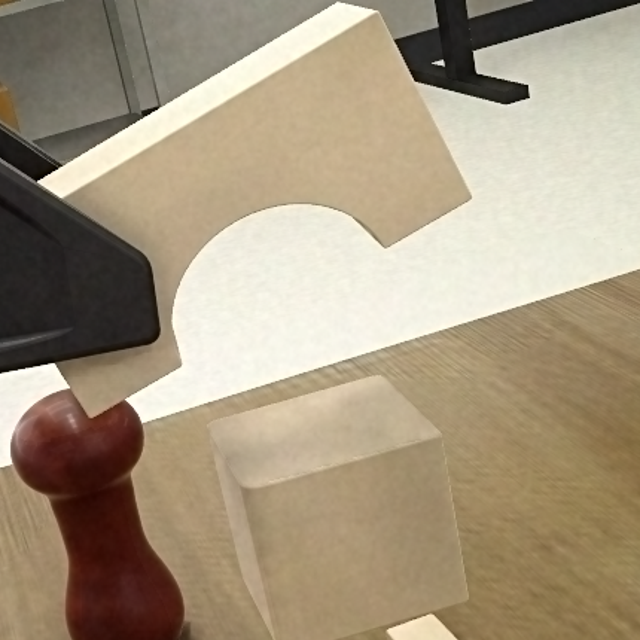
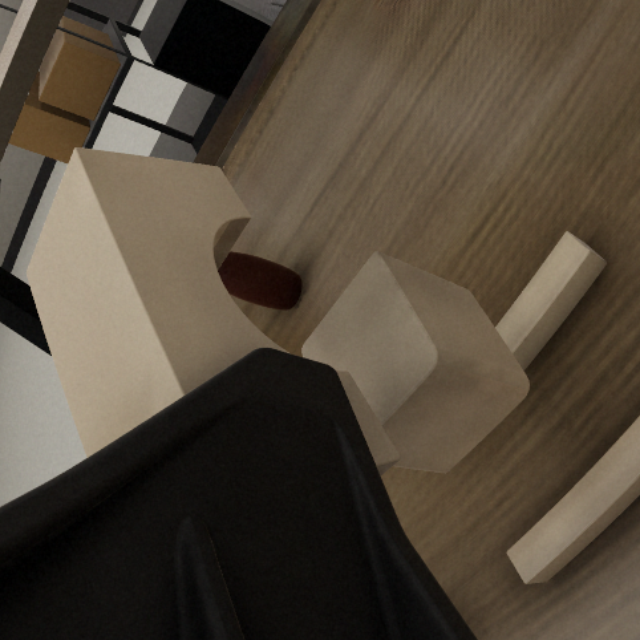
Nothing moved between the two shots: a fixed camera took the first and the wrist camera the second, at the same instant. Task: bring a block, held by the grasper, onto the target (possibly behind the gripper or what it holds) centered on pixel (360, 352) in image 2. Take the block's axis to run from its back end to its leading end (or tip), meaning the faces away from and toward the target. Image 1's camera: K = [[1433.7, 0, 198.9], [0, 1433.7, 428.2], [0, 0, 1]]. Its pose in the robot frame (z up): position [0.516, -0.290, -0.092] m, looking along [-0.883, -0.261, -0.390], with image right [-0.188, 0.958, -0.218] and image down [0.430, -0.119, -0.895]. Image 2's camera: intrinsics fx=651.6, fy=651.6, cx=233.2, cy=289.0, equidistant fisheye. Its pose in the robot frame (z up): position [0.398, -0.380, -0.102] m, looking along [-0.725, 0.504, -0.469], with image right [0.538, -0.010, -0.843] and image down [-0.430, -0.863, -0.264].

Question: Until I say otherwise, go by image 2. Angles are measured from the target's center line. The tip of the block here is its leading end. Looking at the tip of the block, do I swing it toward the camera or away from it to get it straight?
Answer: Toward
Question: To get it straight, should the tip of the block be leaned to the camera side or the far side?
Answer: Lean it 10° to the camera side.
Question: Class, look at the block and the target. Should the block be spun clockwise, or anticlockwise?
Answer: anticlockwise
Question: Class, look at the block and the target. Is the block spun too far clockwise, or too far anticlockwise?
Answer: clockwise
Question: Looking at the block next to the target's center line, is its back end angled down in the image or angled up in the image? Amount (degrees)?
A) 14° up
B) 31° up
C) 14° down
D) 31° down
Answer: C
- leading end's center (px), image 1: (266, 287)
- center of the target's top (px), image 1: (317, 426)
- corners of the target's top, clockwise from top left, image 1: (204, 421), (383, 371), (442, 432), (241, 490)
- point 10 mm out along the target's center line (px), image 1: (304, 367)
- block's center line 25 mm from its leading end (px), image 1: (182, 141)
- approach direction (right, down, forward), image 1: [0.22, 0.89, 0.39]
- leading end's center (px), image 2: (255, 348)
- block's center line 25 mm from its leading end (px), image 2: (123, 356)
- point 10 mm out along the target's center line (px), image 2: (320, 341)
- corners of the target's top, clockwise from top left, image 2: (375, 248), (442, 359), (343, 462), (297, 347)
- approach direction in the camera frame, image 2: [0.84, 0.26, 0.47]
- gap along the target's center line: 22.8 mm
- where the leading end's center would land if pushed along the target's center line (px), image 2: (355, 374)
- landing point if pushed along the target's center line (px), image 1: (295, 424)
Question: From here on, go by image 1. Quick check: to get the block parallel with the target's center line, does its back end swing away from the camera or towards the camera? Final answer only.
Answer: towards
